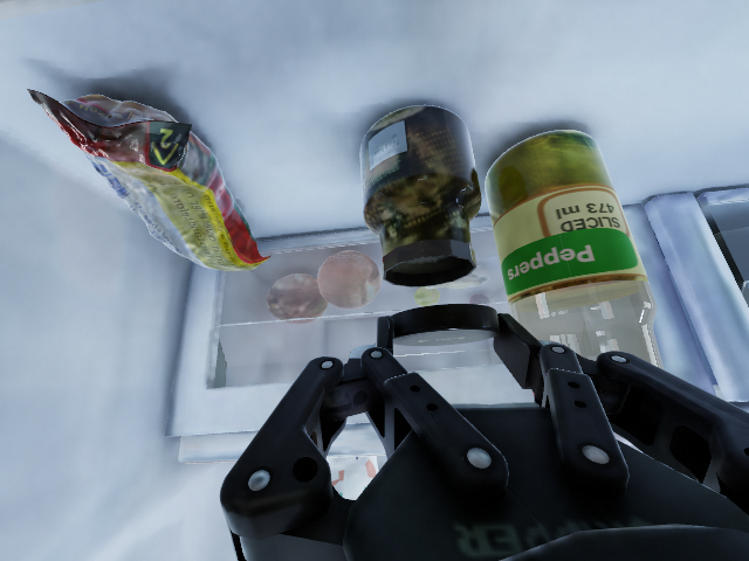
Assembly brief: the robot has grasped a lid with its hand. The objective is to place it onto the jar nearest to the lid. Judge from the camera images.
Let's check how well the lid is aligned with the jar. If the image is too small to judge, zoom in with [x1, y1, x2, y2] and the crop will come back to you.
[350, 200, 550, 400]
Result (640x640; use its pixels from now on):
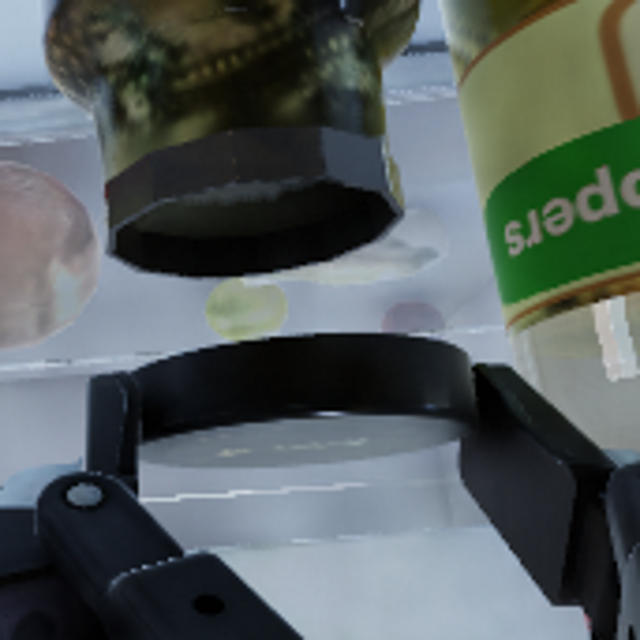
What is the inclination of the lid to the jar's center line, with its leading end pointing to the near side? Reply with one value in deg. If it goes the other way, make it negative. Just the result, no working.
-1
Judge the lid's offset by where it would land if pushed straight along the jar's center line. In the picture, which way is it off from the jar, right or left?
right
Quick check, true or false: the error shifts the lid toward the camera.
False
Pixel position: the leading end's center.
[287, 376]
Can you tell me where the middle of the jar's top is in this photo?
[251, 235]
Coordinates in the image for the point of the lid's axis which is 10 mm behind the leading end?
[294, 434]
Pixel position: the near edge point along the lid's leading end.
[284, 334]
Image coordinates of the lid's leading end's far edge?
[289, 406]
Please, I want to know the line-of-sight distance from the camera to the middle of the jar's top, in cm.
17.4 cm
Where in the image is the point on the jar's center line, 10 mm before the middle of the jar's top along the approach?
[257, 289]
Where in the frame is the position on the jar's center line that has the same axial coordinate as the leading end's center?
[268, 374]
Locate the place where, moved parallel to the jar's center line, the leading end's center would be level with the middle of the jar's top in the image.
[270, 240]
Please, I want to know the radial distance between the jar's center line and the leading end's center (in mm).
5.1
